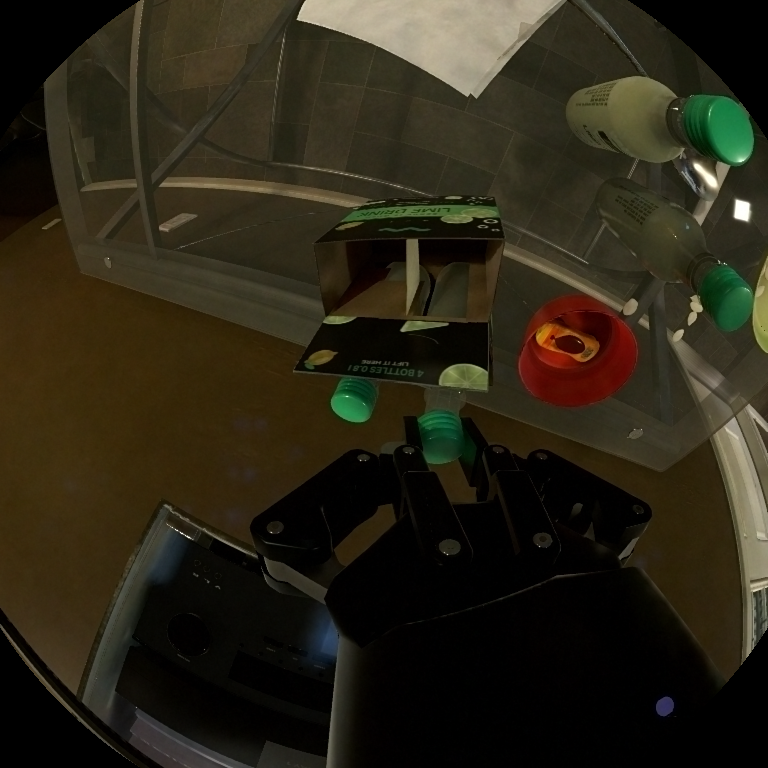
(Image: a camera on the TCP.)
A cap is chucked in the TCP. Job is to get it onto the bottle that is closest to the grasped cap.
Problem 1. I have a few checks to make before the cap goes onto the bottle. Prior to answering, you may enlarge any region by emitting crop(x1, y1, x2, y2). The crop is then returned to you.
crop(380, 370, 490, 480)
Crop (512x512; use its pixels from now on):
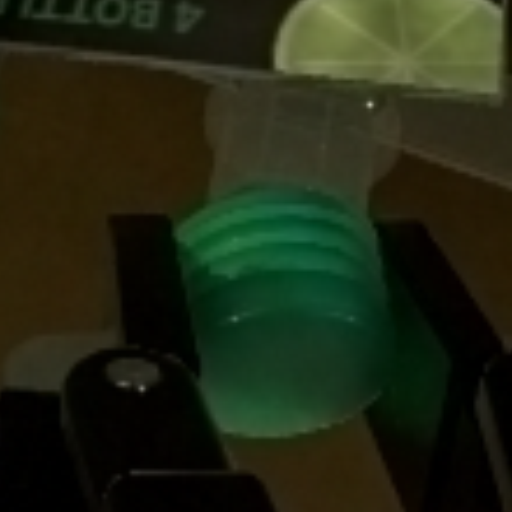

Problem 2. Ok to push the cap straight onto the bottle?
No. Swing the cap's back end 14 degrees to the left and 4 degrees away from the viewer, pivoting on its leading end. Shift the cap 4.5 mm away from the viewer. Then guide it straight on.
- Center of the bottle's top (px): (285, 225)
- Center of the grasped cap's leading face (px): (268, 258)
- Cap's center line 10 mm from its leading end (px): (277, 328)
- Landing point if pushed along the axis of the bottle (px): (279, 201)
